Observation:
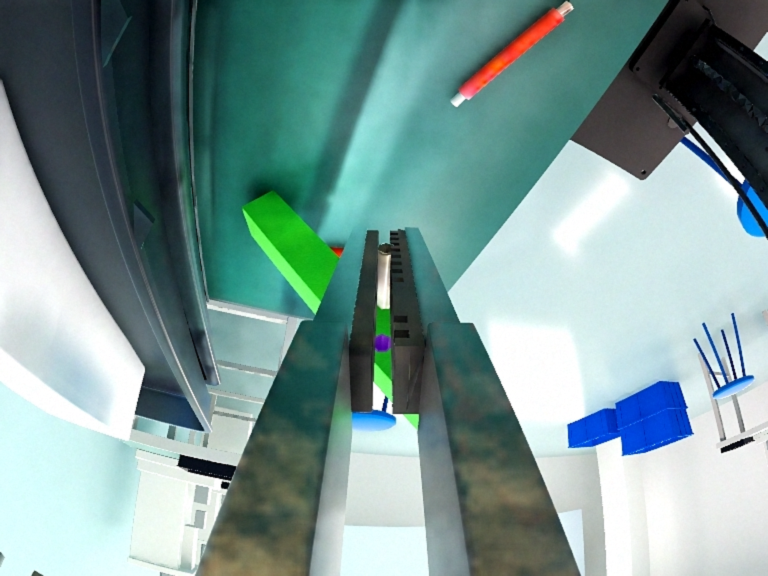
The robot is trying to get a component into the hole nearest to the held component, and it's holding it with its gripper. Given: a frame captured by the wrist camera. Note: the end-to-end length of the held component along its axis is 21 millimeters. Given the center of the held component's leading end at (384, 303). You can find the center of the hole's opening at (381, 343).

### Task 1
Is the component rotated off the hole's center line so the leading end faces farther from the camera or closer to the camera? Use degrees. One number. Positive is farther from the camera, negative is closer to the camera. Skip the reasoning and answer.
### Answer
-3
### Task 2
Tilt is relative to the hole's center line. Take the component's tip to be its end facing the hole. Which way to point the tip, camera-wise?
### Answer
Away from the camera.
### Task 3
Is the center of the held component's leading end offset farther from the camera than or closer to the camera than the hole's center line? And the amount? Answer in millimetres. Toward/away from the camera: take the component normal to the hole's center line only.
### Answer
Farther, 5 mm
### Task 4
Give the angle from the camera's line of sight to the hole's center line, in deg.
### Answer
26°
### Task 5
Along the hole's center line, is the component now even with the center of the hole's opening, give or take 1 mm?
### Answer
No
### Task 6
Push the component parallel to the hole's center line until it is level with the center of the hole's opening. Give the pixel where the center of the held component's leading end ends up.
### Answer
(383, 329)
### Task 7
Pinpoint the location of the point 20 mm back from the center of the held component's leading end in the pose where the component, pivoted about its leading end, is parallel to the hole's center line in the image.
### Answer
(386, 255)
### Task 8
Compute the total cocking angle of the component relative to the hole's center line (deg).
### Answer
3°
